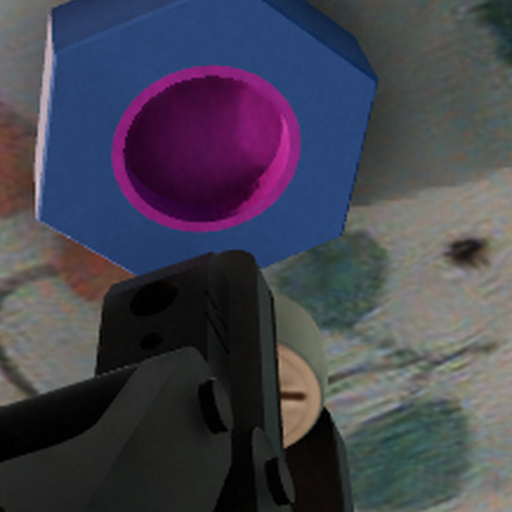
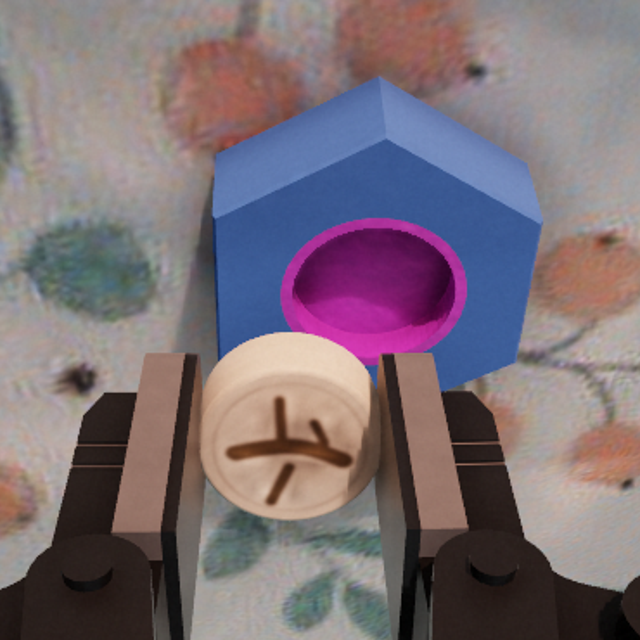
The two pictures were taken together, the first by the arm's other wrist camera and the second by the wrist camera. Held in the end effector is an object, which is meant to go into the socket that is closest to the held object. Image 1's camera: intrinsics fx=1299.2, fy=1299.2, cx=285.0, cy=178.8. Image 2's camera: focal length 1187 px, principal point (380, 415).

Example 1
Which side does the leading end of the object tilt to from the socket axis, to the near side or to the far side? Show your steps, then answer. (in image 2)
If it were straight, the object would be seen about 44° from end-on
It's seen about 32° from end-on
Its back end leans 44 - 32 = 12° to the near side, so its leading end points to the far side
So: Far side
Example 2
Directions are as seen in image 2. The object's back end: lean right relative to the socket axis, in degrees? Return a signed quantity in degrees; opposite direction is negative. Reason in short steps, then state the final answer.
Leading end at (290, 408)
10 mm back along its center line: (290, 448)
If it were straight, that would be at (291, 460)
The difference has a component of 0.4 px right
At about 7.65 px/mm, that's 0.4 / 7.65 = 0.1 mm
Its back end leans asin(0.1 / 10) = 1° that way, so its leading end points left
So: 1
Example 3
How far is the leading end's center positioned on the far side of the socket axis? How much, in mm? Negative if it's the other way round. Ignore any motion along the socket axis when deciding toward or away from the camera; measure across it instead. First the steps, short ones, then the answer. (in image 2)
Image 2: leading end at (290, 408), socket at (374, 295)
Image 1: leading end at (238, 348), socket at (207, 151)
Let g be the gap along the axis, d the offset away from image 2's camera, and s the offset to the right in image 2
s ≈ -13.4 mm
In image 2 it looks 14.2 mm out along the axis: 0.62 g + 0.78 d + 0.04 s = 14.2
In image 1 it looks -3.0 mm across the axis (right is positive): 0.97 d - 0.23 s = -3.0
Solving: g = 31.7 mm, d = -6.3 mm
So: -6.3
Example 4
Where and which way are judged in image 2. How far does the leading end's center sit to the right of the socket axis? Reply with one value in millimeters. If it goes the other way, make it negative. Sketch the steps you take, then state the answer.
Leading end at (290, 408), socket at (374, 295)
Gap along the axis ≈ 31.5 mm
Pushed straight in, it lands at (288, 269)
Its miss has a component of 84.4 px left
Scale that way ≈ 6.31 px/mm
Offset = 84.4 / 6.31 = 13.4 mm
So: -13.4
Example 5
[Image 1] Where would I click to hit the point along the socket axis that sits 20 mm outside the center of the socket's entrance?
(225, 218)
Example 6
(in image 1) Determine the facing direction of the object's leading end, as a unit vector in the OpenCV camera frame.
[0.01, -0.58, 0.82]
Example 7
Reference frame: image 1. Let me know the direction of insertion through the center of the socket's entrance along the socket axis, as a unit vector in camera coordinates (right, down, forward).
[-0.18, -0.50, 0.85]
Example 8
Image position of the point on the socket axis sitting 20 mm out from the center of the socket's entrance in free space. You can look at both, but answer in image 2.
(382, 379)
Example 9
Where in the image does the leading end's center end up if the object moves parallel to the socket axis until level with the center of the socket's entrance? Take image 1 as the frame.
(209, 230)
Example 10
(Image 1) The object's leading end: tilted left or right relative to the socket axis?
Right
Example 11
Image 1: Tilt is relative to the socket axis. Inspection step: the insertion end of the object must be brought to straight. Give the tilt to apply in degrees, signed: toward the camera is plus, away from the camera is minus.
-3°
